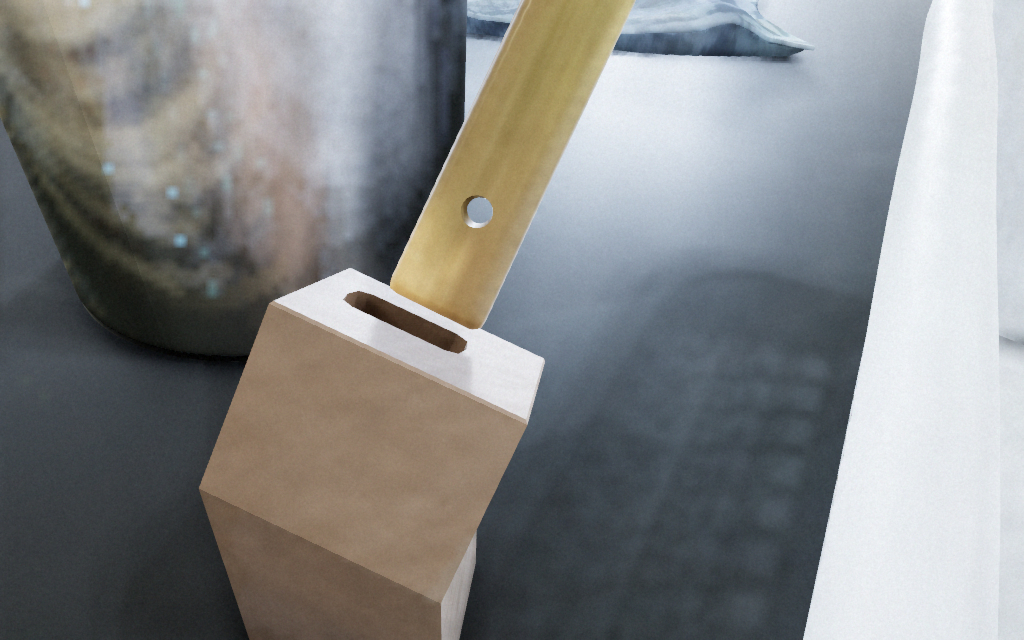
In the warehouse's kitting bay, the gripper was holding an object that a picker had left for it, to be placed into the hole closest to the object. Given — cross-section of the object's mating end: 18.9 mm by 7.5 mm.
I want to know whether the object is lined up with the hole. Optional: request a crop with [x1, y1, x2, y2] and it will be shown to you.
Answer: [190, 0, 660, 470]
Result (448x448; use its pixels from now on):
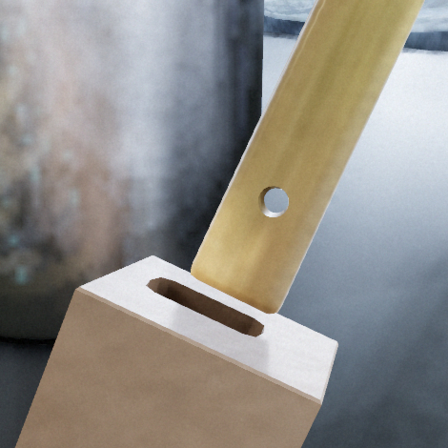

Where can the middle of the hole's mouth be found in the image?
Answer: [207, 306]

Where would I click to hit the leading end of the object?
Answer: [232, 295]

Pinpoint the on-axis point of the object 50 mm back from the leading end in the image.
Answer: [347, 47]

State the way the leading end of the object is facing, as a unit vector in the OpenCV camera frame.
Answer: [-0.43, 0.88, 0.22]

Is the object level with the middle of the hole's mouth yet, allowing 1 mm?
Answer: no

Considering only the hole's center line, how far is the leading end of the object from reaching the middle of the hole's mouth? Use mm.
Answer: 4.2 mm

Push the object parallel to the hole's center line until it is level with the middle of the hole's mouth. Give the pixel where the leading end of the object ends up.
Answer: [223, 315]

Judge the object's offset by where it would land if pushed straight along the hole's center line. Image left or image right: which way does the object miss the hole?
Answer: Image right

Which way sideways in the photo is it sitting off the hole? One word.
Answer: right

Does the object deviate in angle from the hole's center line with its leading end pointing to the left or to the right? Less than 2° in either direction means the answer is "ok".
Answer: ok

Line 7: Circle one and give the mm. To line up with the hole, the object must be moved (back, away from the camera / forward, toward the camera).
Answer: Back, away from the camera, 1.3 mm

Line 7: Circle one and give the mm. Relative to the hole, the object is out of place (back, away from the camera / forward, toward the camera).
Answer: Forward, toward the camera, 1.3 mm

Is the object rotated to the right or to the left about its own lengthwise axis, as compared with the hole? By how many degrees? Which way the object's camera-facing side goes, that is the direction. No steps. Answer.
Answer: right, 1°

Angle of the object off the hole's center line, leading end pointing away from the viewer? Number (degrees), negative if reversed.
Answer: 0
